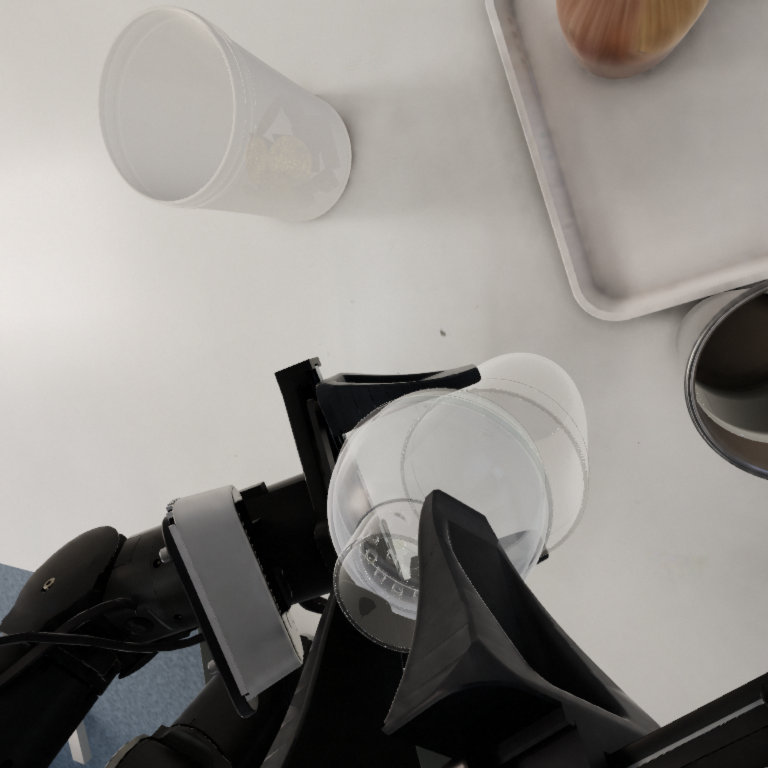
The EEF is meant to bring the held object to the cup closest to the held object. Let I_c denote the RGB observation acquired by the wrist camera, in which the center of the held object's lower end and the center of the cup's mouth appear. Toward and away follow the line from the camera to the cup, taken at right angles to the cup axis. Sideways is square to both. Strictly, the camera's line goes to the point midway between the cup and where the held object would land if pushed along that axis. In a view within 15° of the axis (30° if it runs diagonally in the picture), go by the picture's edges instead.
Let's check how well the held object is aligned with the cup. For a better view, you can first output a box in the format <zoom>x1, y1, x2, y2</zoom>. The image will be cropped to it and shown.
<zoom>298, 250, 768, 720</zoom>
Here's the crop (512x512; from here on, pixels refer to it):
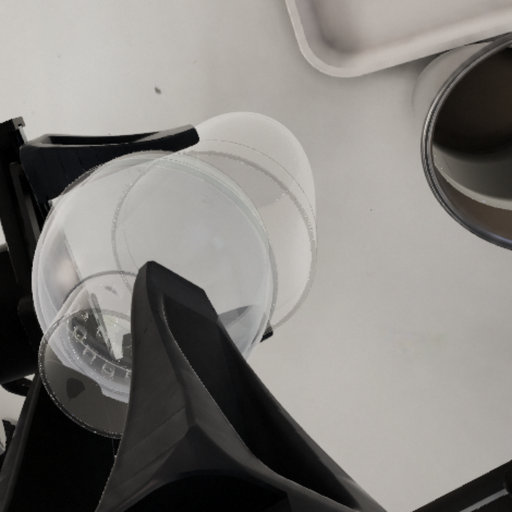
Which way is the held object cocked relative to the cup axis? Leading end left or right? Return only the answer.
left
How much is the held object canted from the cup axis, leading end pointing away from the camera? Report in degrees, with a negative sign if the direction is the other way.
-0.2
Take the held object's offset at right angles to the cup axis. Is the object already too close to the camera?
Yes
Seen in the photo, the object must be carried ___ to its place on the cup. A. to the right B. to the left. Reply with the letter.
A
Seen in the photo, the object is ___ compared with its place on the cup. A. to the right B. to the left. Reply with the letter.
B
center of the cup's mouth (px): [206, 249]
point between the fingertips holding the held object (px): [114, 332]
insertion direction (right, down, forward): [0.37, -0.22, 0.90]
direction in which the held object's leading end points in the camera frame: [0.30, -0.26, 0.92]
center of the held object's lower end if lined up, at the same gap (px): [196, 272]
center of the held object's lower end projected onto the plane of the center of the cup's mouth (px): [174, 229]
